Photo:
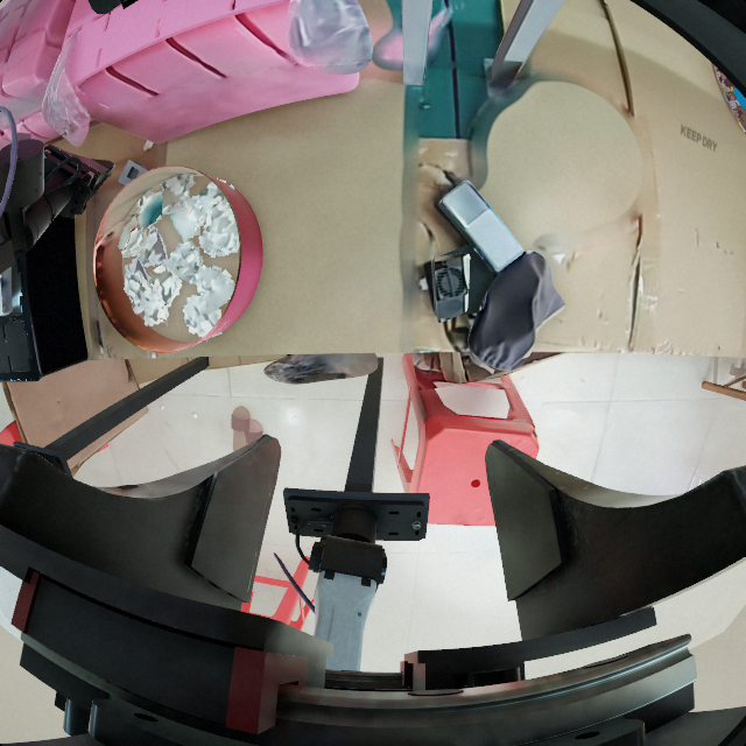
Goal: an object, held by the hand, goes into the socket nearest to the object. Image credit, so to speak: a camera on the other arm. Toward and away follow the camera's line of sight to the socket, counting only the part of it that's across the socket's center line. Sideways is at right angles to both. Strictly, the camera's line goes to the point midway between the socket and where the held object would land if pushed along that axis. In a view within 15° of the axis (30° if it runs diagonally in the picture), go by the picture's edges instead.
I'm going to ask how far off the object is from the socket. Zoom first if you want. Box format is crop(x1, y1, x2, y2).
crop(70, 110, 190, 230)
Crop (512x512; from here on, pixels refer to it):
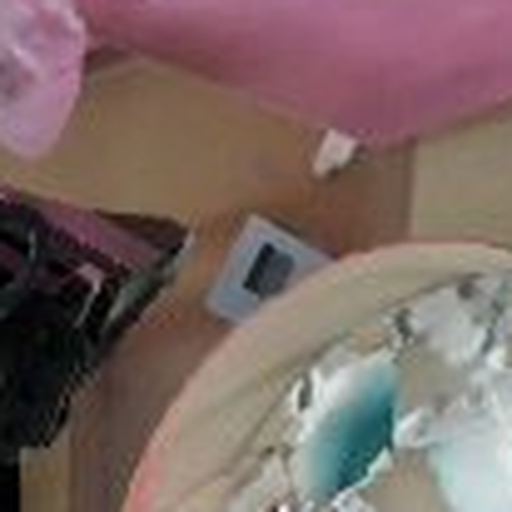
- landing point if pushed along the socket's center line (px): x=262, y=277
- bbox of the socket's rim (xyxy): [241, 241, 297, 306]

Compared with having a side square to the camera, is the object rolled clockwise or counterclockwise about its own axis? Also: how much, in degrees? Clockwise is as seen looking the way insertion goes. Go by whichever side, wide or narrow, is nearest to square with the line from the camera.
Can't tell exactly from this view: probably between 27° clockwise and 4° counterclockwise. A closer look or another angle would help.
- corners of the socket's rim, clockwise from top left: x=264, y=241, x=297, y=261, x=274, y=306, x=241, y=286

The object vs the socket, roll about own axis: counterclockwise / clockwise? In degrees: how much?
Unclear from this view: probably between 18° clockwise and 13° counterclockwise. A closer look or another angle would help.
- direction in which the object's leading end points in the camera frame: [0.06, -0.30, 0.95]

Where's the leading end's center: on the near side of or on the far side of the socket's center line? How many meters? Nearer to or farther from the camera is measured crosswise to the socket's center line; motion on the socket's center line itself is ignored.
Unclear from this view: somewhere between 0.0020 m to the near side and 0.0110 m to the far side. I'd look again from closer, or from another side.
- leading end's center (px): x=168, y=253

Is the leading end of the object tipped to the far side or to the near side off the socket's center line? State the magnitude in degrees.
Hard to tell from this view: probably between 25° to the near side and 9° to the far side. I'd look again from closer, or from another side.
